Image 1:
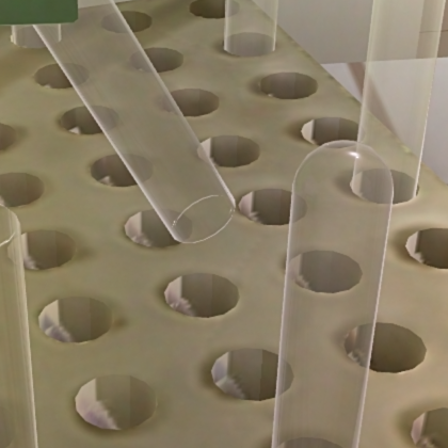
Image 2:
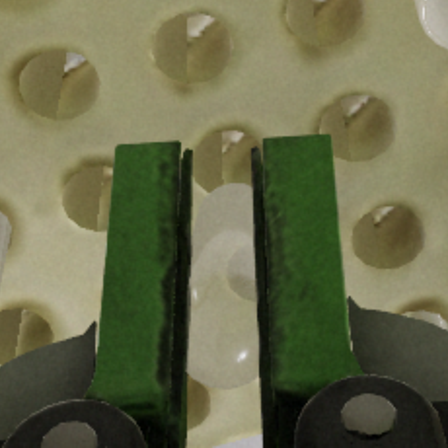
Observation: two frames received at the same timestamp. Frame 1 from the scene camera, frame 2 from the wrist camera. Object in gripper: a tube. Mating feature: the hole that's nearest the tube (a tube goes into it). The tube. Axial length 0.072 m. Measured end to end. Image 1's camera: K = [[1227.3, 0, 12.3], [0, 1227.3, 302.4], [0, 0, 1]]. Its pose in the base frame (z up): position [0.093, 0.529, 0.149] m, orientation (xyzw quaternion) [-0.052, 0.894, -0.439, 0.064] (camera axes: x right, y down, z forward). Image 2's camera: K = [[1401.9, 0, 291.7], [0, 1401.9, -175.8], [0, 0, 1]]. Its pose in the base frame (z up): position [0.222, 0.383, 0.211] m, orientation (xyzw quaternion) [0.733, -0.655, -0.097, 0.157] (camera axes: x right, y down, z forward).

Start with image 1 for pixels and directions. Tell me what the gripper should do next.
Swing the tube's tail end 28° to the right and 5° further from the camera, pivoting on its leading end. Move the tube 0.5 mm nearer to the camera. Then push it straight in.
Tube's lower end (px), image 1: (203, 219)
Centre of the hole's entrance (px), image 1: (201, 294)
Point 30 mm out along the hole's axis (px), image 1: (206, 135)
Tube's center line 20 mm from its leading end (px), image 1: (144, 125)
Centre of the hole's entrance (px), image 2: (229, 164)
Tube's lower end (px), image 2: (235, 222)
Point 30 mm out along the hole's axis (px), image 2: (233, 291)
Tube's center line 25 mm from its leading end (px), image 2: (232, 253)
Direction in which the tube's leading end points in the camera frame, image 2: [-0.03, 0.12, 0.99]
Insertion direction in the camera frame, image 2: [-0.06, -0.36, 0.93]
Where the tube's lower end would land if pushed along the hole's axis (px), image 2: (232, 164)
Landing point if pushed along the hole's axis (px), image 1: (201, 292)
